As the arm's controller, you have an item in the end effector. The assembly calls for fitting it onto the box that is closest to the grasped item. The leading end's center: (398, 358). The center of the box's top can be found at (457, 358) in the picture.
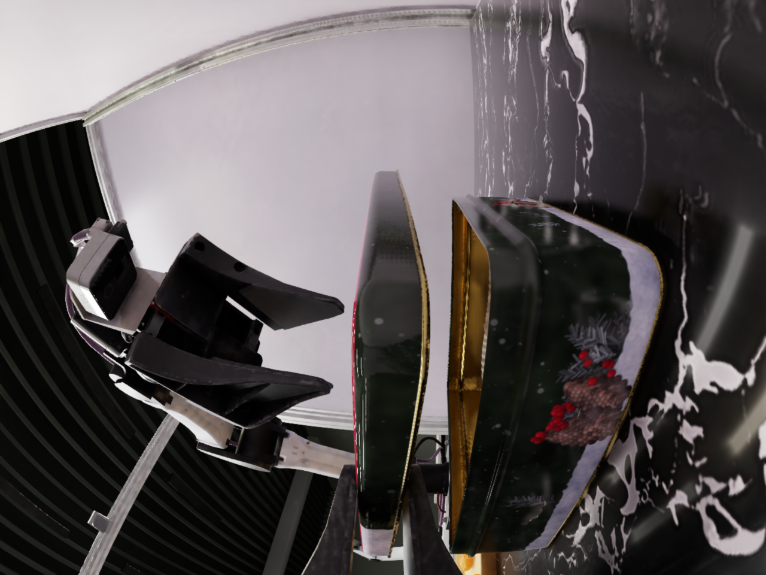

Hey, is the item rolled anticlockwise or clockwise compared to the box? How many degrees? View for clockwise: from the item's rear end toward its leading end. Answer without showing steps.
9° clockwise
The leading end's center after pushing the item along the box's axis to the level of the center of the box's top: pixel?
(460, 359)
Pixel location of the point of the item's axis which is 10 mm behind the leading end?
(379, 358)
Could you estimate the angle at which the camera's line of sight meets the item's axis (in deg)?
87
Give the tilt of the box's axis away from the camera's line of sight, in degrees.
85
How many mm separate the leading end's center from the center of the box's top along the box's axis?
33 mm
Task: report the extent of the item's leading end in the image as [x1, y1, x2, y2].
[390, 164, 440, 564]
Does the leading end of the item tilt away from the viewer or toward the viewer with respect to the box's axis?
away
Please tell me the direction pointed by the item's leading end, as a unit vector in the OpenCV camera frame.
[1.00, 0.03, 0.01]
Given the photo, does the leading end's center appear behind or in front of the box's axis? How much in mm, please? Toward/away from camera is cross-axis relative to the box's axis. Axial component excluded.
Unclear from this view: somewhere between 22 mm in front and 8 mm behind. I'd look again from closer, or from another side.
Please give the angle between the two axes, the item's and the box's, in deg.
9
